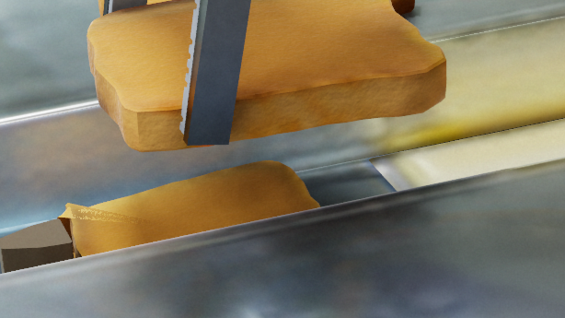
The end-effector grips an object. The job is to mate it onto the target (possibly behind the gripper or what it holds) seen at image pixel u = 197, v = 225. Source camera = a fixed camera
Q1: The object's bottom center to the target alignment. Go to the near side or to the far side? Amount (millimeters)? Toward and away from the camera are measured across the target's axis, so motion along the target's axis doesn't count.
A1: near side, 10.0 mm

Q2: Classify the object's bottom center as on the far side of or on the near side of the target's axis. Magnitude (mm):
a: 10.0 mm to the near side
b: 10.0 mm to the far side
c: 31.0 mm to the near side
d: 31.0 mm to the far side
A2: b
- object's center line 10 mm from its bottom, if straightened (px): (253, 47)
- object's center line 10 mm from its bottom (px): (254, 47)

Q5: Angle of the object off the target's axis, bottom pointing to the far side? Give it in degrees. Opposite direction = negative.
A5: 0

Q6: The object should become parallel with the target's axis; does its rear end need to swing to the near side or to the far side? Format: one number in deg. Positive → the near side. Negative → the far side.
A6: 0
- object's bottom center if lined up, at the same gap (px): (187, 99)
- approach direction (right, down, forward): [0.07, 0.87, 0.48]
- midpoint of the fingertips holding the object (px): (161, 80)
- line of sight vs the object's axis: 66 deg
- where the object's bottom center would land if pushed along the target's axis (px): (262, 204)
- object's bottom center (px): (255, 79)

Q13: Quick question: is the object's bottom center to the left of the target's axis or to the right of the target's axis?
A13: right

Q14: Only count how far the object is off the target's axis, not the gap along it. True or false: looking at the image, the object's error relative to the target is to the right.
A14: True

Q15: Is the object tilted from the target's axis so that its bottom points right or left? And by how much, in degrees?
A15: left, 1 deg

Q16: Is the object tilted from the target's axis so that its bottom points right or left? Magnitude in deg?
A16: left, 1 deg
